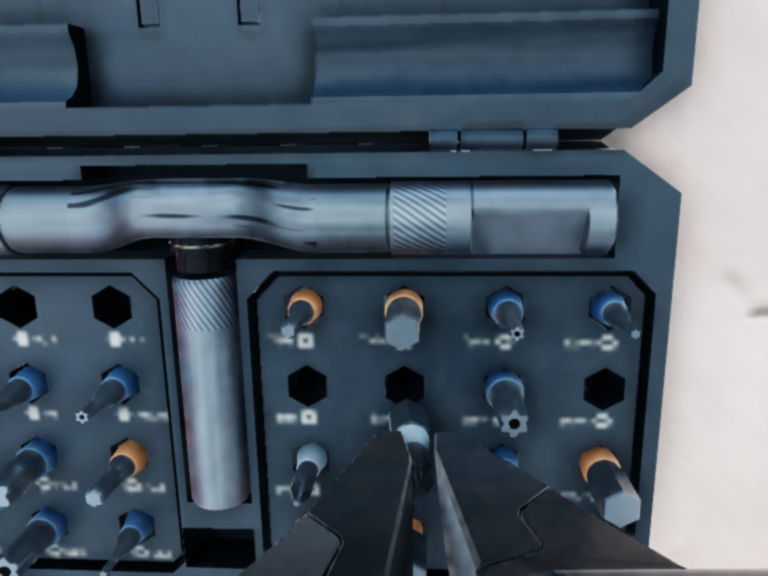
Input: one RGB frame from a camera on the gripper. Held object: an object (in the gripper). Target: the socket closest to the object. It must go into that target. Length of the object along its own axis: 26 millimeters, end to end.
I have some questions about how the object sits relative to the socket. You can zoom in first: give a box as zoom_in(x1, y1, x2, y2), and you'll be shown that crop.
zoom_in(280, 330, 480, 530)
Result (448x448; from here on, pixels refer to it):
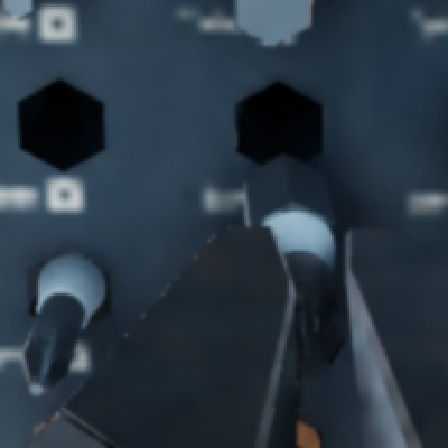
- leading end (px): [283, 192]
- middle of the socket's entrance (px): [279, 127]
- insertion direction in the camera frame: [0.06, -0.24, 0.97]
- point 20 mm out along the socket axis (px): [270, 240]
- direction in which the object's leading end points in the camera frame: [-0.04, -0.24, 0.97]
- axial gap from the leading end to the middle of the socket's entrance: 3 mm
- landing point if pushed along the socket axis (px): [284, 177]
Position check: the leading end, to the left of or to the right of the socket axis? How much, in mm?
1 mm right
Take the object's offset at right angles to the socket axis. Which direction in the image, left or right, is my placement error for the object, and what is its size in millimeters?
Right, 1 mm
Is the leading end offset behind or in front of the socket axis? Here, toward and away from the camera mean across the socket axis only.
behind
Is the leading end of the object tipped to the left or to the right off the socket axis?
left
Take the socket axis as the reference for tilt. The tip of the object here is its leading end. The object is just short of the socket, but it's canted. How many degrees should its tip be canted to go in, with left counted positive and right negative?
-6°
